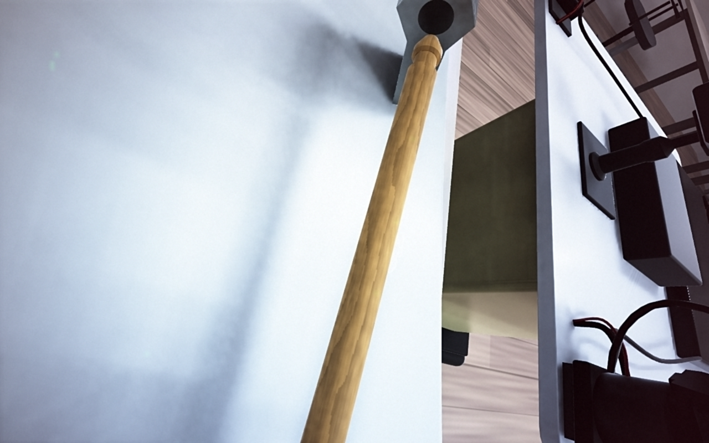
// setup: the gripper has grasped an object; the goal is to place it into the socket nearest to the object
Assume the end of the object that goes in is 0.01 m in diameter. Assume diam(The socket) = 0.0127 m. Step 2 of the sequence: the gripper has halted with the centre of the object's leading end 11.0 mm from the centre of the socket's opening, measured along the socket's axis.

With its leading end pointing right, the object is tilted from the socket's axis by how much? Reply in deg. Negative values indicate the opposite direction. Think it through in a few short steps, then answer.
Leading end at [430, 41]
50 mm back along its center line: [397, 163]
If it were straight, that would be at [408, 158]
The difference has a component of 9.3 px left
At about 3.4 px/mm, that's 9.3 / 3.4 = 2.7 mm
Its back end leans asin(2.7 / 50) = 3° that way, so its leading end points right
=> 3
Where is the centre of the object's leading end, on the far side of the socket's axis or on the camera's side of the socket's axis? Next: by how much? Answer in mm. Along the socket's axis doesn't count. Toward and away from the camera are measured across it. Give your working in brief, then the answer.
Leading end at [430, 41], socket at [435, 18]
Gap along the axis ≈ 11.0 mm
Pushed straight in, it lands at [434, 21]
Its miss has a component of 3.1 px away from the camera
Scale that way ≈ 2.81 px/mm
Offset = 3.1 / 2.81 = 1.1 mm
=> 1.1 mm to the far side
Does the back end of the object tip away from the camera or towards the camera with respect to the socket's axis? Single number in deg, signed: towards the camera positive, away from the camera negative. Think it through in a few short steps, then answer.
If it were straight, the object would be seen about 36° from end-on
It's seen about 40° from end-on
Its back end leans 40 - 36 = 4° away from the camera, so its leading end points towards the camera
=> -4
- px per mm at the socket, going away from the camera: 2.8
